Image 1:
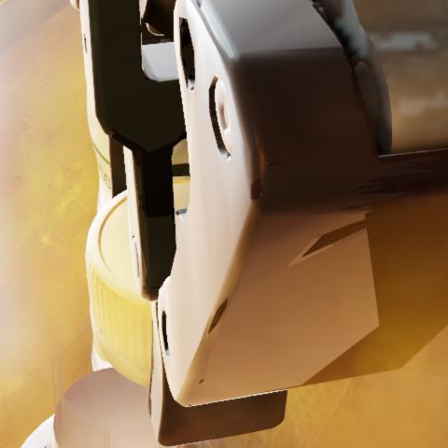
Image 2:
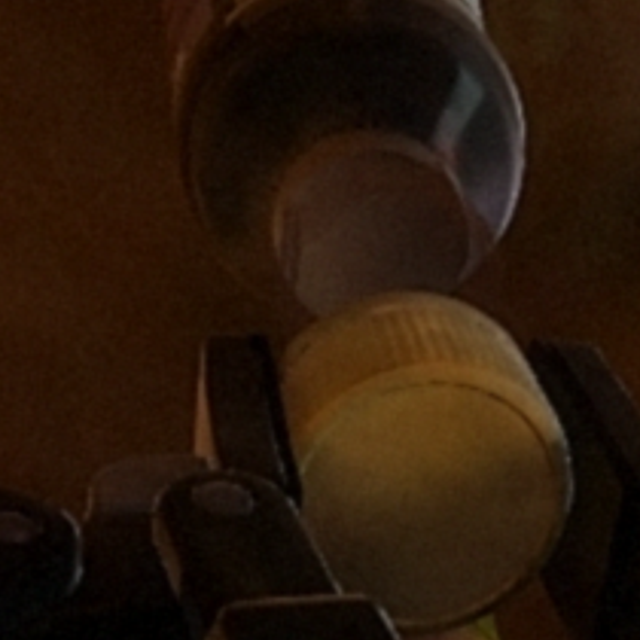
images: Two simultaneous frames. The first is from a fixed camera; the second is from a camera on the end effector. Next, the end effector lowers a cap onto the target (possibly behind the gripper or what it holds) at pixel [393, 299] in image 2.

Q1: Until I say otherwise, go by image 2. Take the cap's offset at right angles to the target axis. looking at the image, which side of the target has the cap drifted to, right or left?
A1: left
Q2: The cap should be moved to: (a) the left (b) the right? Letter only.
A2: b
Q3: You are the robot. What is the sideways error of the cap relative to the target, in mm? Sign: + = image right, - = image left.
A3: -3 mm
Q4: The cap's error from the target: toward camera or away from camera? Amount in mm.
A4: Away from camera, 11 mm.
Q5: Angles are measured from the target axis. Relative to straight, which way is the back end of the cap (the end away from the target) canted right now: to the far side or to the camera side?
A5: Camera side
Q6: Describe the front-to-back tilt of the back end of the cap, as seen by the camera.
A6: Leaning toward the camera
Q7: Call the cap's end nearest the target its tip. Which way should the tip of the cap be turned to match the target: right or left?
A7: Right
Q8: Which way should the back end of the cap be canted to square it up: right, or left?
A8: It should be canted left.
